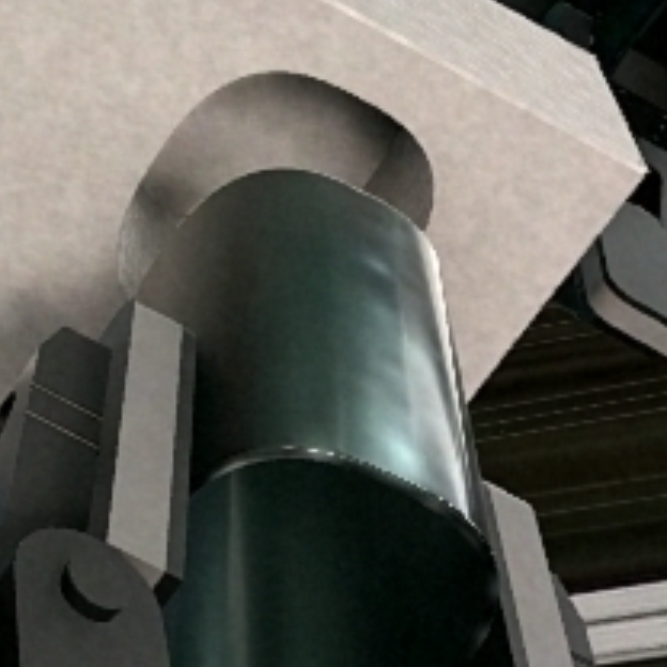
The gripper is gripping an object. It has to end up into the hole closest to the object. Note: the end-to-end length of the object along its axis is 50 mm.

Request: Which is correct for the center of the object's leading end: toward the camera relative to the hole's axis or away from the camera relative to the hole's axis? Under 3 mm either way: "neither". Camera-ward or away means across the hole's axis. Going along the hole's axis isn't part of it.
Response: away
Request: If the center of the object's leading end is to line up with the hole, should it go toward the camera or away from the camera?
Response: toward
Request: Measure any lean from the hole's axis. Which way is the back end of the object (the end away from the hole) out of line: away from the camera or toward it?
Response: Away from the camera
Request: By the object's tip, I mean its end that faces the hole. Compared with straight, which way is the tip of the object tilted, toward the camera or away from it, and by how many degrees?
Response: Toward the camera, 2°
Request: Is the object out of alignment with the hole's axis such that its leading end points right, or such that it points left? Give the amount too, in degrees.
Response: right, 1 deg
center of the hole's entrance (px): (272, 226)
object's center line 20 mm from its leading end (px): (280, 419)
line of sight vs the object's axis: 33 deg
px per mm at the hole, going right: 8.5
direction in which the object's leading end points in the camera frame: [0.09, -0.42, 0.90]
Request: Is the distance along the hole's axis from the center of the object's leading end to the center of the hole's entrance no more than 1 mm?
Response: no
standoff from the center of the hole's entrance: 11.4 mm
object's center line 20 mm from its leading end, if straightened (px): (281, 415)
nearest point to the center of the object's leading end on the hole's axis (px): (274, 275)
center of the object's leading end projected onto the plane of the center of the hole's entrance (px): (276, 260)
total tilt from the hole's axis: 2 deg
